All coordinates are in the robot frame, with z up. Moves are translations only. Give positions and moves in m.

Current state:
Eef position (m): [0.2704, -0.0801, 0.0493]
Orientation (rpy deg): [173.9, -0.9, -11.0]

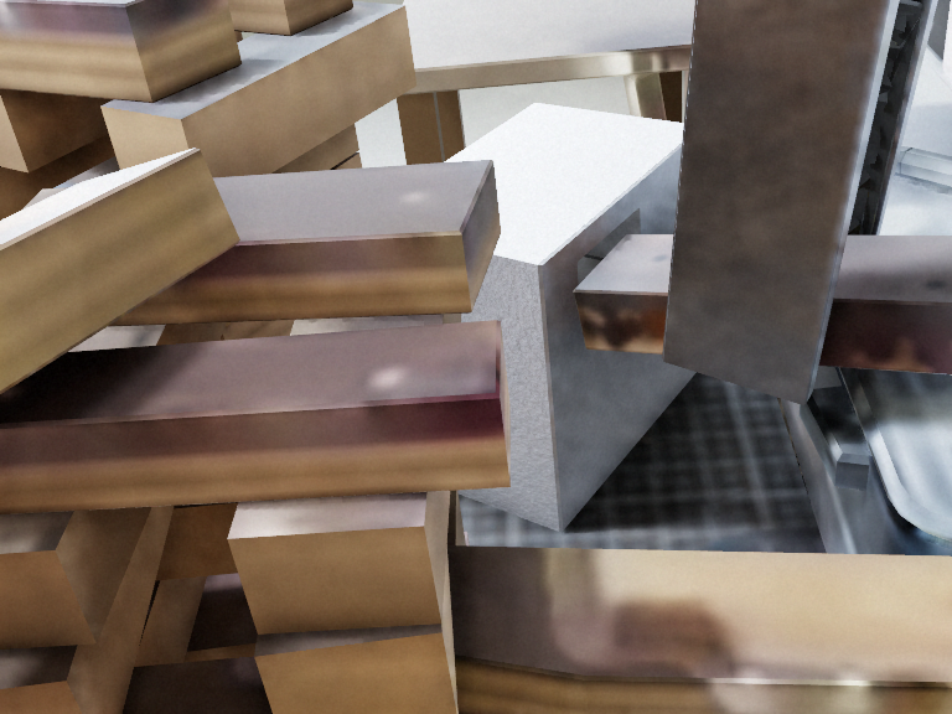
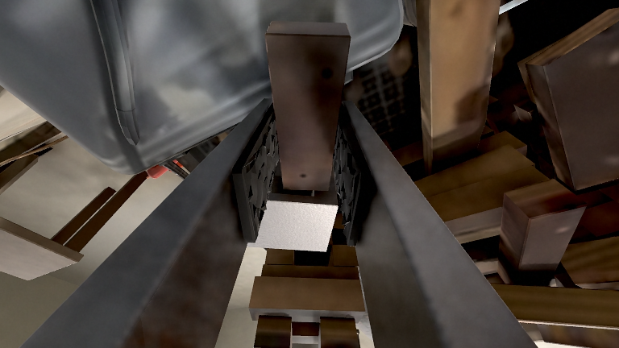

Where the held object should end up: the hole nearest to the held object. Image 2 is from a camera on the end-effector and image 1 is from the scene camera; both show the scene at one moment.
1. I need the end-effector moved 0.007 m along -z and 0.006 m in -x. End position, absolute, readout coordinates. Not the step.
[0.2644, -0.0801, 0.0423]
